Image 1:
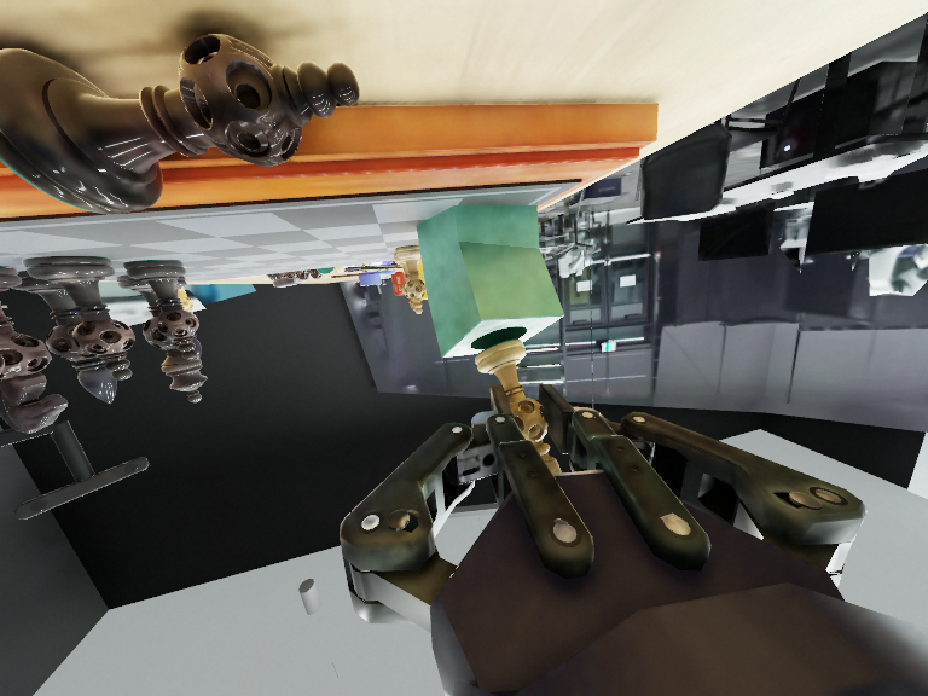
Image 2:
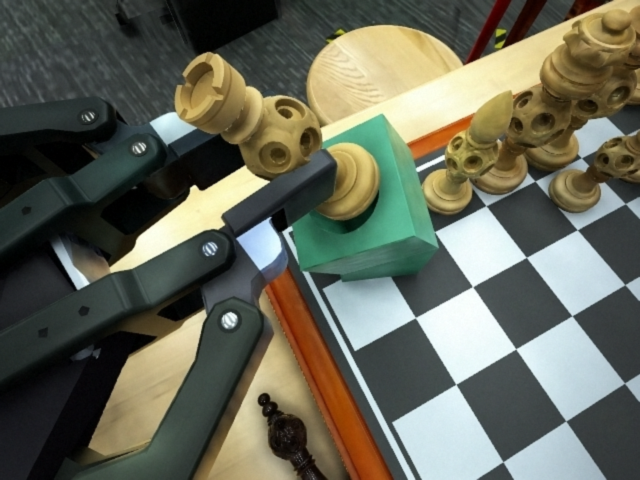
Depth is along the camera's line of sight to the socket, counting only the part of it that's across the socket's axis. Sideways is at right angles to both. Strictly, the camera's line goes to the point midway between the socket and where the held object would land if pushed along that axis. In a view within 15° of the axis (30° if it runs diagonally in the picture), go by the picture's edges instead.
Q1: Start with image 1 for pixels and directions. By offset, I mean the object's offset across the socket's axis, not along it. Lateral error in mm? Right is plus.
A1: -2 mm
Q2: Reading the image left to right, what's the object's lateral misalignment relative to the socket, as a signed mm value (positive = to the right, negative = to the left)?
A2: -2 mm
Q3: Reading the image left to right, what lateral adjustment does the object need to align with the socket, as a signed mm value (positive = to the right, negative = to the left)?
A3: +2 mm
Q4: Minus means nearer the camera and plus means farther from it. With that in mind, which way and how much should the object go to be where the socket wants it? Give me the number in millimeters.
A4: -5 mm
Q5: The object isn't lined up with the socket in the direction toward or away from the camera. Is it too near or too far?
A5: Too far
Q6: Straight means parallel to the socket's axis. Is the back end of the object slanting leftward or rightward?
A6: It slants rightward.
